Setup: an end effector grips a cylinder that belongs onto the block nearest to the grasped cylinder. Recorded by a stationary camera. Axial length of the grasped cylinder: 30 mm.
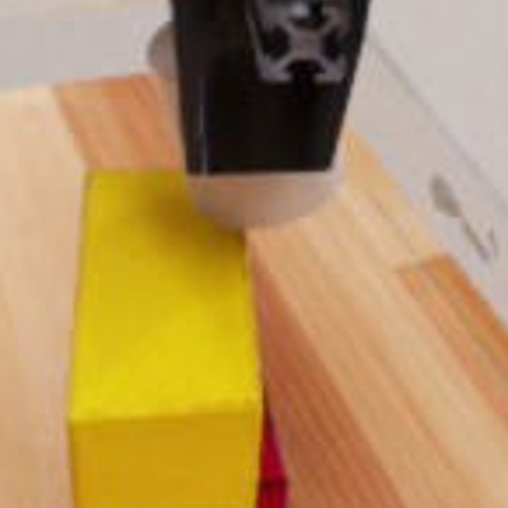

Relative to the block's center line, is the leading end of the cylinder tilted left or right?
Right
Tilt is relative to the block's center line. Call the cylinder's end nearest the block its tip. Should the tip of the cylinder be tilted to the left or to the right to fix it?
The tip should be tilted to the left.
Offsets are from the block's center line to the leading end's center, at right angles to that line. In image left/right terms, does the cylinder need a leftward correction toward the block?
Yes
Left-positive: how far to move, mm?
17.1 mm
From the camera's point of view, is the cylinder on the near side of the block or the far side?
The far side.
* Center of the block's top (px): x=164, y=271
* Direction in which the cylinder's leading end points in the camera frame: [0.07, 0.77, 0.64]
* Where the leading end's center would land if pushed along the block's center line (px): x=266, y=196
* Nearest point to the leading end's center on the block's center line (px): x=164, y=251
